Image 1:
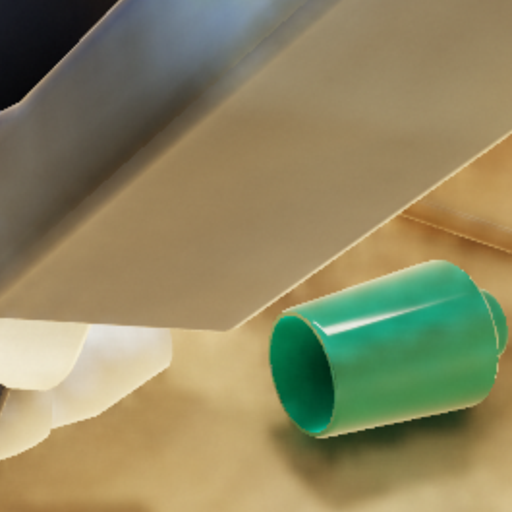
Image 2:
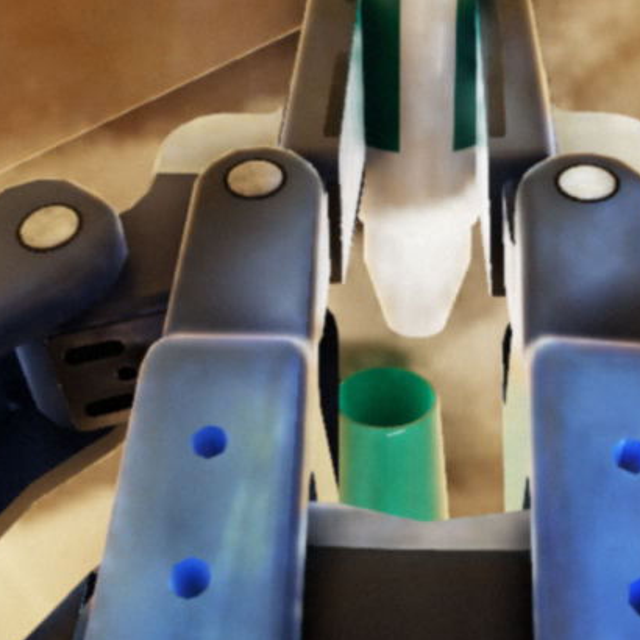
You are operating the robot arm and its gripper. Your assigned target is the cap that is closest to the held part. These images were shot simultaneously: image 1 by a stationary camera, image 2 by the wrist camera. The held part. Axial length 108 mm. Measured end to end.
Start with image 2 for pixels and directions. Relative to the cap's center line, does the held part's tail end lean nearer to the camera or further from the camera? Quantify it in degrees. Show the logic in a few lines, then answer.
Leading end at (416, 322)
30 mm back along its center line: (418, 117)
If it were straight, that would be at (413, 120)
The difference has a component of 3.4 px further from the camera
At about 2.81 px/mm, that's 3.4 / 2.81 = 1.2 mm
Its tail end leans asin(1.2 / 30) = 2° that way, so its leading end points nearer to the camera
=> 2° further
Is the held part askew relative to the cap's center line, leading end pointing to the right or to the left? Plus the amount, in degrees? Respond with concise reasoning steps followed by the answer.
Leading end at (416, 322)
30 mm back along its center line: (418, 117)
If it were straight, that would be at (413, 120)
The difference has a component of 4.9 px to the right
At about 7.73 px/mm, that's 4.9 / 7.73 = 0.6 mm
Its tail end leans asin(0.6 / 30) = 1° that way, so its leading end points to the left
=> 1° left
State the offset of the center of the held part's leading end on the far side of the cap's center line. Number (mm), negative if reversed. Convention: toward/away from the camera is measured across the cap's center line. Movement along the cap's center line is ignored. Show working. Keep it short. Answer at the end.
Image 2: leading end at (416, 322), cap at (385, 396)
Image 1: leading end at (157, 333), cap at (301, 374)
Let g be the gap along the axis, d the offset away from image 2's camera, and s the offset to the right in image 2
s ≈ 4.7 mm
In image 2 it looks 9.9 mm out along the axis: 0.81 g + 0.59 d - 0.01 s = 9.9
In image 1 it looks -8.9 mm across the axis (down is positive): 0.73 d - 0.68 s = -8.9
Solving: g = 18.0 mm, d = -7.8 mm
=> -7.8
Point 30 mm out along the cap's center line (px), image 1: (78, 435)
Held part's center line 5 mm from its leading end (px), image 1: (118, 344)
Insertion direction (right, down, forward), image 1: [0.88, -0.20, 0.44]
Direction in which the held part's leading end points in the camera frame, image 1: [0.89, -0.22, 0.40]
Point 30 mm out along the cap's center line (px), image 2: (381, 219)
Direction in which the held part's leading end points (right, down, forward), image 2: [0.01, 0.96, 0.29]
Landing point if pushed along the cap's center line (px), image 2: (417, 430)
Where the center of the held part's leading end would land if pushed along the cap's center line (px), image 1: (289, 300)
